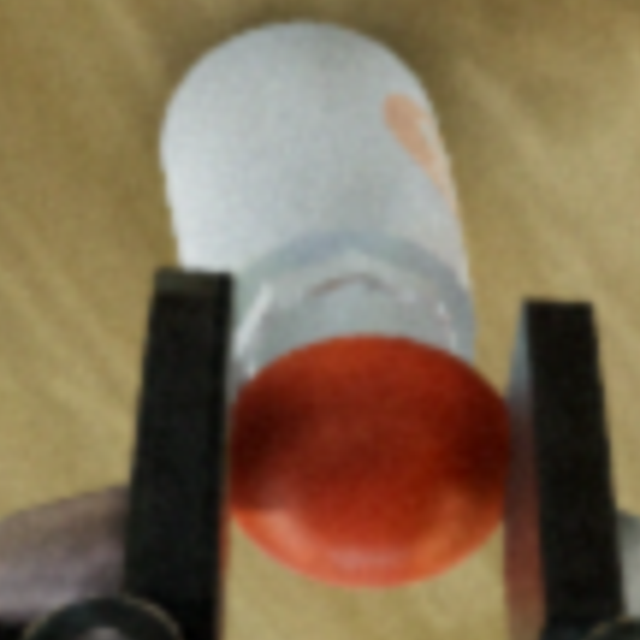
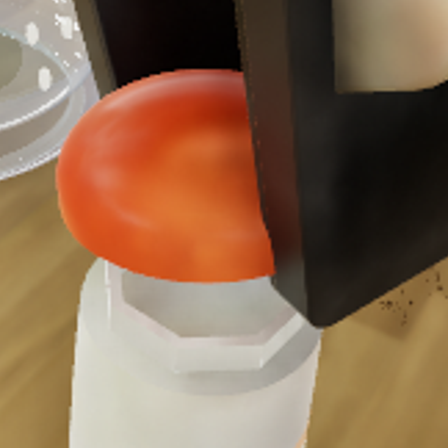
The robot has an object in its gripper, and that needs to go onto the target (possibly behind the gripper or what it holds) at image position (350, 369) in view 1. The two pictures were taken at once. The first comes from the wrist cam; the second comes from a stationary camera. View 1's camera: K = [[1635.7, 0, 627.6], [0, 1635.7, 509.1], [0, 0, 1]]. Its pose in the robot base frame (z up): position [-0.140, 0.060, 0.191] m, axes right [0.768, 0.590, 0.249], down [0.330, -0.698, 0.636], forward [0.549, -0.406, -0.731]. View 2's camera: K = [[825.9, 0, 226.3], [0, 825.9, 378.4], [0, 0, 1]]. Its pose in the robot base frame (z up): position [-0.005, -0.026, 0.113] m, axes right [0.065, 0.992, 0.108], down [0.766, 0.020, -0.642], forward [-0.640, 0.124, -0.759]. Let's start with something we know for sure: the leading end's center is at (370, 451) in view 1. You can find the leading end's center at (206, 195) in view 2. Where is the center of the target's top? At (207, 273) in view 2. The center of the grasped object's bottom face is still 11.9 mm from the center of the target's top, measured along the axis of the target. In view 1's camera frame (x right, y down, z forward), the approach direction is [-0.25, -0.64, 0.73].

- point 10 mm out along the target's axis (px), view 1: (362, 426)
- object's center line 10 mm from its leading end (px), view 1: (372, 518)
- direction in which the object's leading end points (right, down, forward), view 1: [-0.13, -0.66, 0.74]
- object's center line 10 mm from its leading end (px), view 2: (206, 102)
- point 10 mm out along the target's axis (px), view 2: (215, 202)
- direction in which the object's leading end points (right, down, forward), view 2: [-0.01, 0.71, 0.71]
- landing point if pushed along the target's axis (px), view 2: (197, 281)
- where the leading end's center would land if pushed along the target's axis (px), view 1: (355, 382)

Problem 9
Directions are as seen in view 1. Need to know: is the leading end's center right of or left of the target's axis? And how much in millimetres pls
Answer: right, 0.3 mm

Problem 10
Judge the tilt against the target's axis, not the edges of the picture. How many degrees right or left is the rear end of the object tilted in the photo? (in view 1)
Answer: 7° left.

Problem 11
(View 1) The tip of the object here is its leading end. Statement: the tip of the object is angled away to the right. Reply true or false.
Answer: true

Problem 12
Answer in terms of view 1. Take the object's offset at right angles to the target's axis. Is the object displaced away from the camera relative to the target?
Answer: Yes

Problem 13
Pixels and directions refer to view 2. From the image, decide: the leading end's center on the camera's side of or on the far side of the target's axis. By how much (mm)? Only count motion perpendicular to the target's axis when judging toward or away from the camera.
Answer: camera's side, 1.5 mm
